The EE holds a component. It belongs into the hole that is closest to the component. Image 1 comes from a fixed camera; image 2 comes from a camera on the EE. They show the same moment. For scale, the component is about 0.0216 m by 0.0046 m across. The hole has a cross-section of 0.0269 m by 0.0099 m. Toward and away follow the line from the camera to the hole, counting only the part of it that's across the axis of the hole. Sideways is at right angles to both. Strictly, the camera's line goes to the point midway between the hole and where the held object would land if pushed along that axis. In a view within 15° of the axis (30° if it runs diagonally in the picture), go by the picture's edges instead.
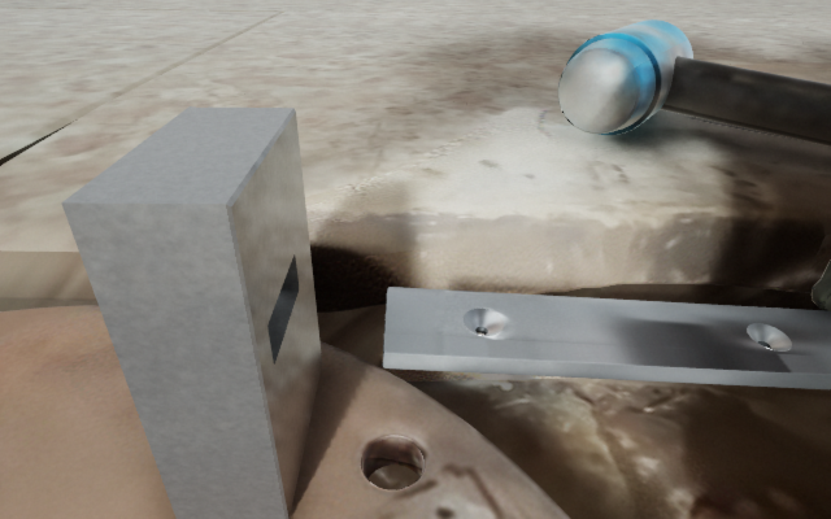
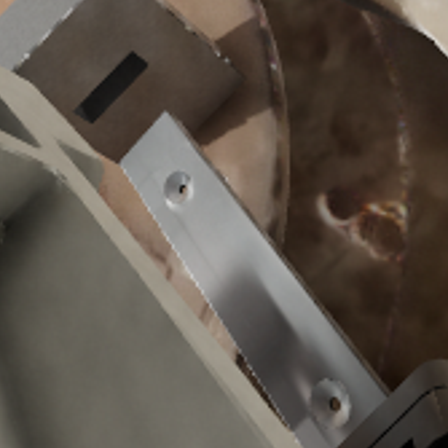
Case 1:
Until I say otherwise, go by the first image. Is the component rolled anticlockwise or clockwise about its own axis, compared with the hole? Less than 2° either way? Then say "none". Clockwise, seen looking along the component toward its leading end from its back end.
anticlockwise
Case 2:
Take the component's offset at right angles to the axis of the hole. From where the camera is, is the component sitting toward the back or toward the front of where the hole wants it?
back
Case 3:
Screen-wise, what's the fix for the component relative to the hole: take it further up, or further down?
Take it further up on the screen.
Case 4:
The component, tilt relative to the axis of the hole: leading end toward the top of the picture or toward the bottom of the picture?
up
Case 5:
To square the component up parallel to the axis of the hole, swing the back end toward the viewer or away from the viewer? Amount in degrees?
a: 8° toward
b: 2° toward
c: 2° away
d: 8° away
b
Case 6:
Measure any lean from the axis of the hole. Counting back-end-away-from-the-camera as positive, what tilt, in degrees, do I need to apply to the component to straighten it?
-2 degrees
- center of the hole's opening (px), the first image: [285, 305]
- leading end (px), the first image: [384, 324]
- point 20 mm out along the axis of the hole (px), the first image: [379, 305]
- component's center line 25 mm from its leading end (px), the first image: [500, 330]
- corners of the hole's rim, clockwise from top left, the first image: [294, 252], [299, 288], [274, 366], [267, 326]
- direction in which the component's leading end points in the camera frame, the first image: [-1.00, -0.06, -0.04]
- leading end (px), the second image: [146, 138]
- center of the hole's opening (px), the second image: [111, 88]
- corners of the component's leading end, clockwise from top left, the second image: [165, 109], [174, 114], [127, 166], [118, 162]
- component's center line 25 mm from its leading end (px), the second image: [189, 199]
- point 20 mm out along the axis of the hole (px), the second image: [138, 128]
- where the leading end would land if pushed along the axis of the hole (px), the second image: [118, 95]
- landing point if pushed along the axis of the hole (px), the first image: [286, 324]
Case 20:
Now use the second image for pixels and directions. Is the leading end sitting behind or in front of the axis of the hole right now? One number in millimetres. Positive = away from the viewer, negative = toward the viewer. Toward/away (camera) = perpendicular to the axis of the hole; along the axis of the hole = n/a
5
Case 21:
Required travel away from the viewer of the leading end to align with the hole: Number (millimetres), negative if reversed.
-5
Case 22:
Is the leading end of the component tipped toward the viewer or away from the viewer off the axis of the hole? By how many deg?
3° toward
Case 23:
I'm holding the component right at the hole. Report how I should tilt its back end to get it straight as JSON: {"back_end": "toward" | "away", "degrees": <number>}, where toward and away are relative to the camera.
{"back_end": "toward", "degrees": 3}
